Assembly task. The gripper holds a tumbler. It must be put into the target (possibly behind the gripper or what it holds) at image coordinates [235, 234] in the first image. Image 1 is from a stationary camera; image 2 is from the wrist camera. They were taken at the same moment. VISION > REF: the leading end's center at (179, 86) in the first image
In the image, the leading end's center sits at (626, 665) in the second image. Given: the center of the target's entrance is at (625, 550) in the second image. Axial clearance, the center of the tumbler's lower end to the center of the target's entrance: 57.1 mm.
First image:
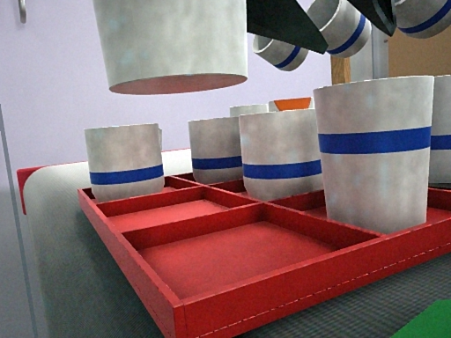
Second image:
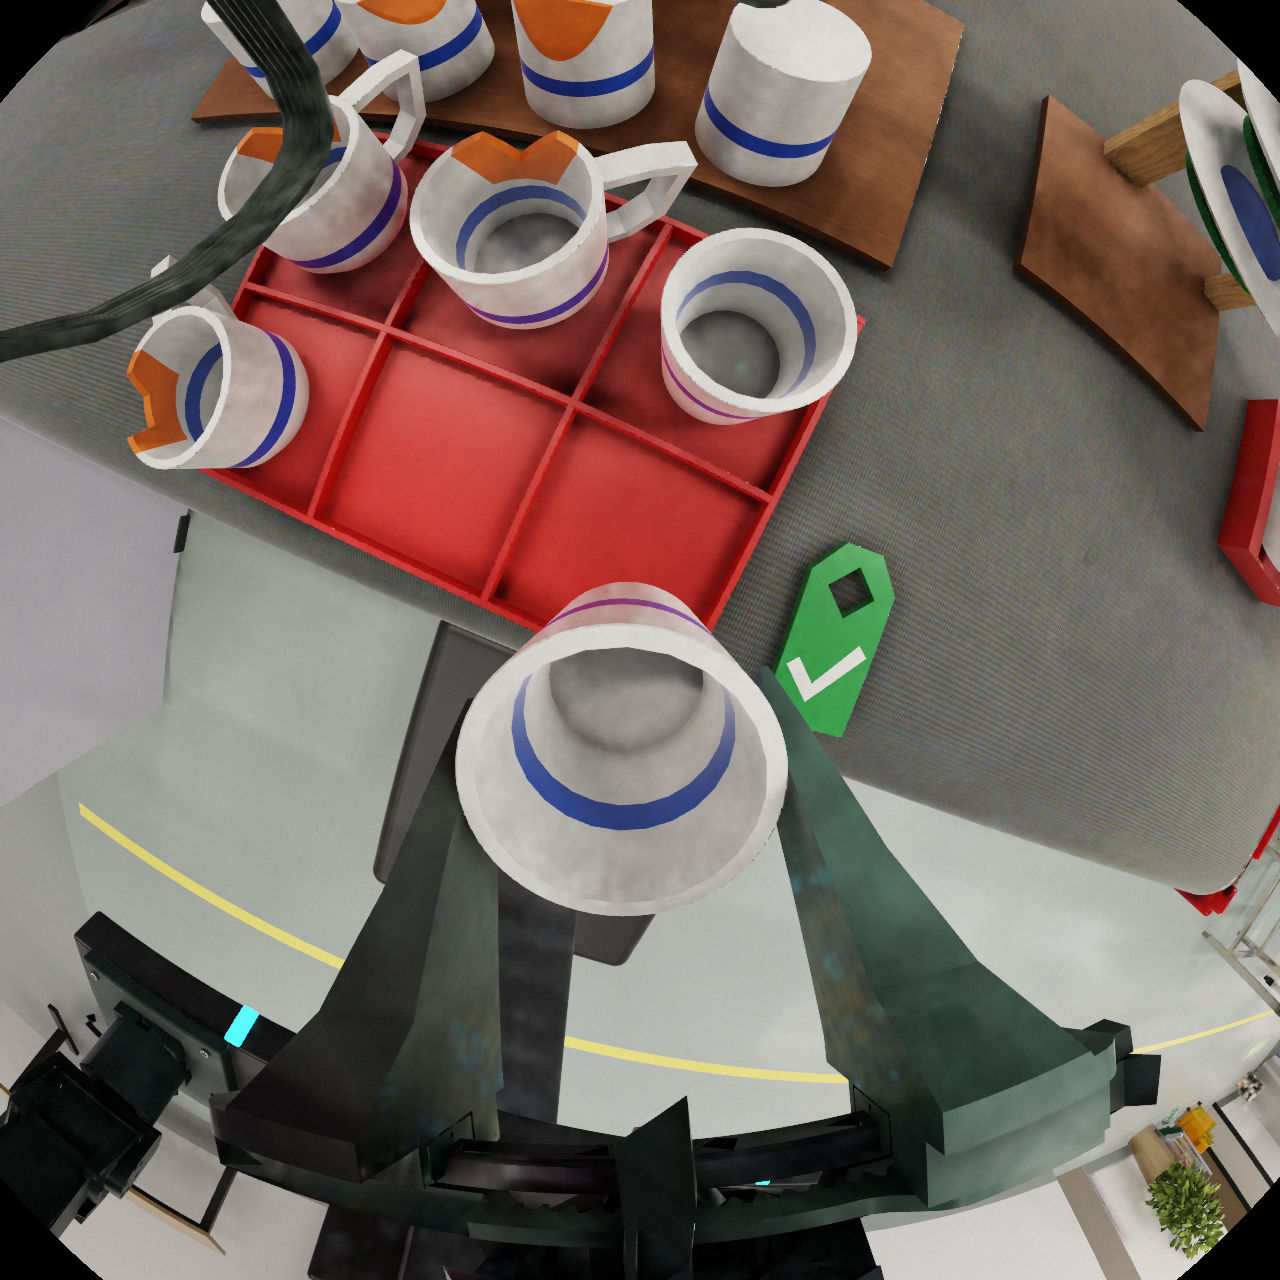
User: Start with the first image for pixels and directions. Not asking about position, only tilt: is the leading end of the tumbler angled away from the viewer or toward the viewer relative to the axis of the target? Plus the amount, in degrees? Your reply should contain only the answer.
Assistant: toward, 1°

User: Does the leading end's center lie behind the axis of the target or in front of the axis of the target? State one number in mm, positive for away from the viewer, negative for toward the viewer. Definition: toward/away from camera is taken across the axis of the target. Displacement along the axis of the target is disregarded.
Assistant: -18.8

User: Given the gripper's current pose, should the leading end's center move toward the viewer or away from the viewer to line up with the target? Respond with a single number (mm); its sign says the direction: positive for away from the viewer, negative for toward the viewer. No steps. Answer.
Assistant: 18.8

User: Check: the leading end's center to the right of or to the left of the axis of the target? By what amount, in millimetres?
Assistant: left, 15.0 mm

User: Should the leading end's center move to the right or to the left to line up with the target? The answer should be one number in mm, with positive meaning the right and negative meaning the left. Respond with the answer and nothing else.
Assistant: 15.0

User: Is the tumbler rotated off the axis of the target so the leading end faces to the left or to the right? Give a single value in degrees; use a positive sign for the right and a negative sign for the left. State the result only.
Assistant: 0
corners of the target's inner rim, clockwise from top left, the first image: (119, 232), (262, 202), (381, 236), (179, 300)
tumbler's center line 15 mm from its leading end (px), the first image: (174, 38)
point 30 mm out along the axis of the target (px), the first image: (229, 159)
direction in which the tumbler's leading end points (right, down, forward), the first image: [0.09, 0.99, 0.11]
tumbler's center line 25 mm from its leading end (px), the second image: (625, 698)
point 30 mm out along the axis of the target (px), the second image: (625, 560)
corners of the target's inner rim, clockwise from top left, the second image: (574, 407), (769, 502), (674, 687), (486, 601)
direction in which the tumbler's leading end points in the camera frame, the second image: [-0.01, -0.25, 0.97]
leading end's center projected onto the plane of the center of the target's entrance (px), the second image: (627, 617)
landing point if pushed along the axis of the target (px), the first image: (196, 255)
